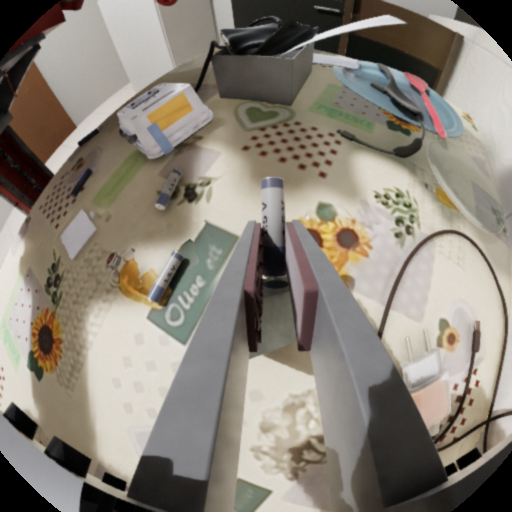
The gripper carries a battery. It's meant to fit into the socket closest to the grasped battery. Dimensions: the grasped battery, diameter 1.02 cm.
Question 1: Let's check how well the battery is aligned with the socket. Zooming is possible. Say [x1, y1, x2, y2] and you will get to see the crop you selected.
[220, 180, 330, 290]
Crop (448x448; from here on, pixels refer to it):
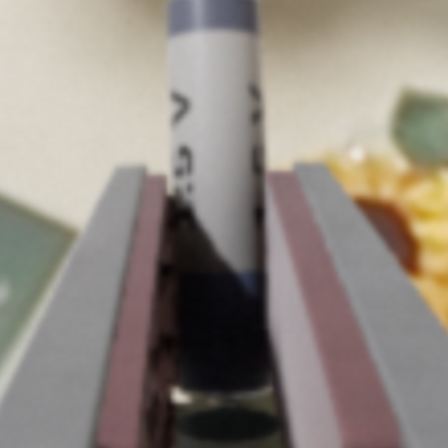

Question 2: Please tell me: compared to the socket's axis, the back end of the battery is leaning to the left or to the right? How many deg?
left, 1°

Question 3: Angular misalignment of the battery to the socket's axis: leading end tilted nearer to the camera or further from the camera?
nearer

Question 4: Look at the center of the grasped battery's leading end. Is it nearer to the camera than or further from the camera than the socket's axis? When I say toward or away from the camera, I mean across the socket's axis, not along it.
further
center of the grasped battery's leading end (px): [226, 403]
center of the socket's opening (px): [228, 424]
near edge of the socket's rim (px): [228, 442]
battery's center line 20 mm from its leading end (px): [220, 216]
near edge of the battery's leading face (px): [225, 411]
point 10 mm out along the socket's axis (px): [227, 330]
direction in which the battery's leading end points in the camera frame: [0.03, 1.00, 0.05]
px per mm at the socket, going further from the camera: 3.0
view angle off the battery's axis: 81°
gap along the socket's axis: 1 mm
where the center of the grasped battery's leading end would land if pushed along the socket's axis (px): [226, 414]
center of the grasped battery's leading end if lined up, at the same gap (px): [228, 412]
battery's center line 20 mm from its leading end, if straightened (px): [222, 217]
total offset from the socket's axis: 3 mm
